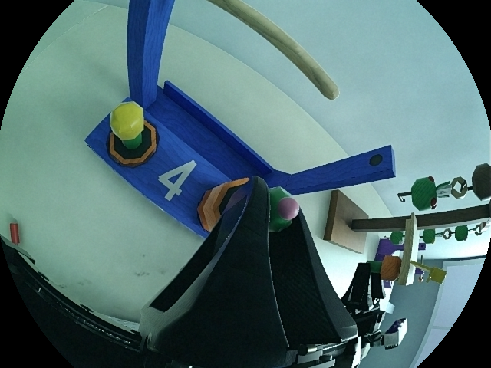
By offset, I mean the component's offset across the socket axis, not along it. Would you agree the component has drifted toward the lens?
Yes
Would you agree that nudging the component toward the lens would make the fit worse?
Yes
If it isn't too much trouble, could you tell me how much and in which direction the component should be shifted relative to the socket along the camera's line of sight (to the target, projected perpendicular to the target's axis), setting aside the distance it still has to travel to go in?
3 mm away from the camera
